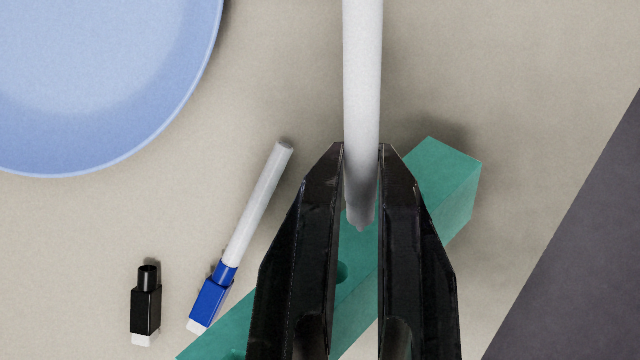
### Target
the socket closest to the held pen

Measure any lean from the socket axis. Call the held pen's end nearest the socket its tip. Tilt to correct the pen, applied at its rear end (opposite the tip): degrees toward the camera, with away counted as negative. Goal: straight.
3°
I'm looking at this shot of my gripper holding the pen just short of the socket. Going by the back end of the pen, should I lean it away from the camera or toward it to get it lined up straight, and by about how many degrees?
Toward the camera, 3°
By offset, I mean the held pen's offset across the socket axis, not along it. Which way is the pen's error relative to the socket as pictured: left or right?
Right
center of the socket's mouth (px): (333, 272)
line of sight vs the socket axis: 36 degrees
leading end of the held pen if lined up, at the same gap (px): (331, 230)
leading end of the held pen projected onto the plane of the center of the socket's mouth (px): (360, 271)
